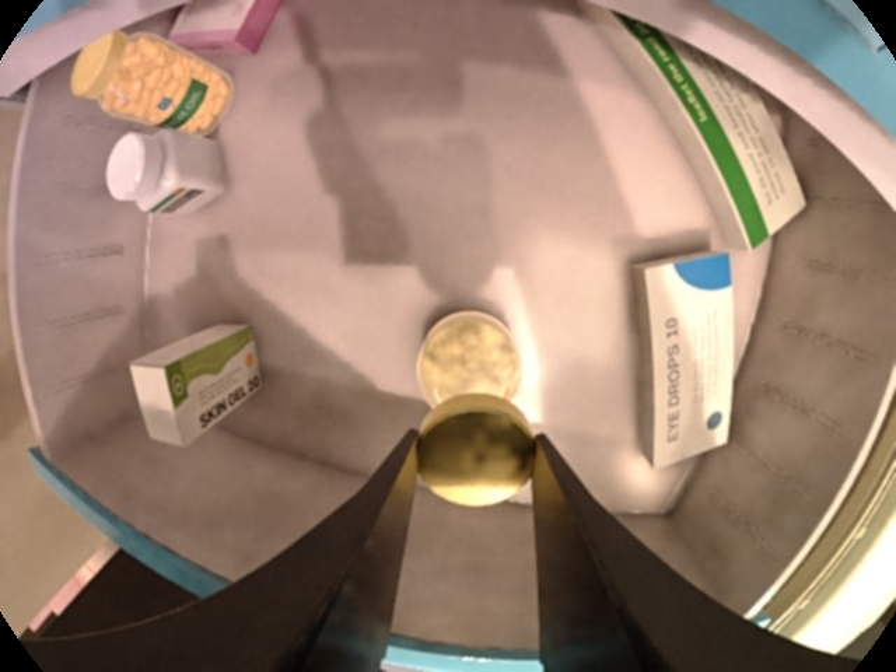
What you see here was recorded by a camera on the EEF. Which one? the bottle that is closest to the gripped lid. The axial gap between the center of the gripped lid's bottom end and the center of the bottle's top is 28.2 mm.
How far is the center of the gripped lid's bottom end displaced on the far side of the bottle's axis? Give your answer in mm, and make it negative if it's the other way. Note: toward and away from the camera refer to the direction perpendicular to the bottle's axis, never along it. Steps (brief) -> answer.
Leading end at (475, 444), bottle at (469, 394)
Gap along the axis ≈ 28.2 mm
Pushed straight on, it lands at (475, 406)
Its miss has a component of 11.3 px away from the camera
Scale that way ≈ 2.33 px/mm
Offset = 11.3 / 2.33 = 4.8 mm
Answer: 4.8
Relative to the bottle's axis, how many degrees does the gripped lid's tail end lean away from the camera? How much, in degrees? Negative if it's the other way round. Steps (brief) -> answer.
If it were straight, the gripped lid would be seen about 32° from end-on
It's seen about 33° from end-on
Its tail end leans 33 - 32 = 1° away from the camera, so its leading end points towards the camera
Answer: 1
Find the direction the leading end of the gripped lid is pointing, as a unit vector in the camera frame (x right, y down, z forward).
[0.07, -0.28, 0.96]
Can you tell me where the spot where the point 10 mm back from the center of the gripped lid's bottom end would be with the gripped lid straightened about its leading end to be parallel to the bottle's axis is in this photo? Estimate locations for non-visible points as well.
(476, 461)
